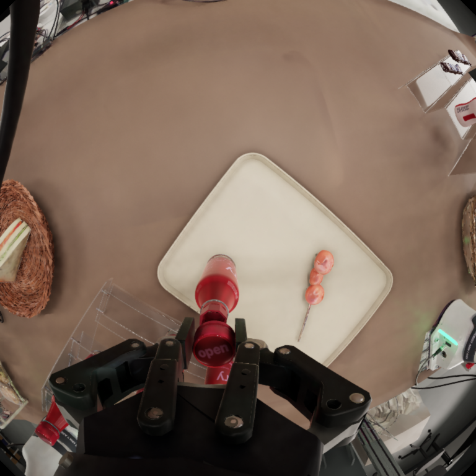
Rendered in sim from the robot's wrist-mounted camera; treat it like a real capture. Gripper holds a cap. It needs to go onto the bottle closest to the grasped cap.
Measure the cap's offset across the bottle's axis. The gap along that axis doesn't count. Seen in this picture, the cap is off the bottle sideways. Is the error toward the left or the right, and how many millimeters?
Toward the right, 3.2 mm
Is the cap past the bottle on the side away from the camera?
No
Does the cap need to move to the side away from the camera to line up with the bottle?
Yes
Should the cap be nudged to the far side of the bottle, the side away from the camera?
Yes
